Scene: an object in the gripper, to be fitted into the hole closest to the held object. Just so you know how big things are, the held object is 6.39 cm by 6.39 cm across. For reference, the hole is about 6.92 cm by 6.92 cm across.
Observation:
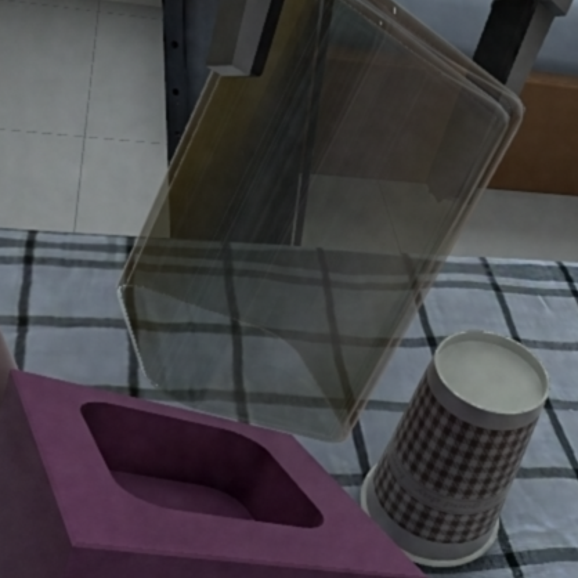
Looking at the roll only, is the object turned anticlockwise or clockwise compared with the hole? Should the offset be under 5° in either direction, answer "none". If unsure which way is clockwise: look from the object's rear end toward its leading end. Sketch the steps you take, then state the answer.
Across its leading end, its midline runs from [126, 329] to [322, 389]
Matched to the hole, that would run from [126, 331] to [321, 388]
So it's rolled about 1° clockwise
Answer: none
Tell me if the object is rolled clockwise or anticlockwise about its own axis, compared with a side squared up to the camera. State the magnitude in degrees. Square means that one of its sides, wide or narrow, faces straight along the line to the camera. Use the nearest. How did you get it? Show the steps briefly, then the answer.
Across its leading end, its midline runs from [126, 329] to [322, 389]
Square to the camera, that would run from [130, 306] to [329, 414]
So it's rolled about 27° anticlockwise
Answer: 27° anticlockwise
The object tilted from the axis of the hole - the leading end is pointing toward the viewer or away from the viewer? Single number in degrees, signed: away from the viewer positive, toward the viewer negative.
10
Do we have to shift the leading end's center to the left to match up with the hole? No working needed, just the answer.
No
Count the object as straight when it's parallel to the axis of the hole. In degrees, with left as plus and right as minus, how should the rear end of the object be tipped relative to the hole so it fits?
+5°
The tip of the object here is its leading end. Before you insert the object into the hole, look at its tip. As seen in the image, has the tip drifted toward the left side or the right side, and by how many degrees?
The left side, 5 degrees
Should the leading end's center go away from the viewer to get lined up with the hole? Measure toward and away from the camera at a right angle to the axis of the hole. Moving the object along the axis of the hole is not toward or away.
Yes
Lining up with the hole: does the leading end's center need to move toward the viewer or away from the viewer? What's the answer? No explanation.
Away
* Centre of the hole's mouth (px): [203, 462]
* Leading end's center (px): [233, 362]
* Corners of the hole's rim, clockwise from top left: [72, 394], [255, 435], [338, 532], [124, 502]
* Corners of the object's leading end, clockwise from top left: [108, 273], [291, 337], [360, 452], [147, 398]
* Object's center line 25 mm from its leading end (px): [271, 285]
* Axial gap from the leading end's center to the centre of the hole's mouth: 35.5 mm
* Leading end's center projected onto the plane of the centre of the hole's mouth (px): [193, 468]
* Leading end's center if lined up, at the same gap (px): [242, 359]
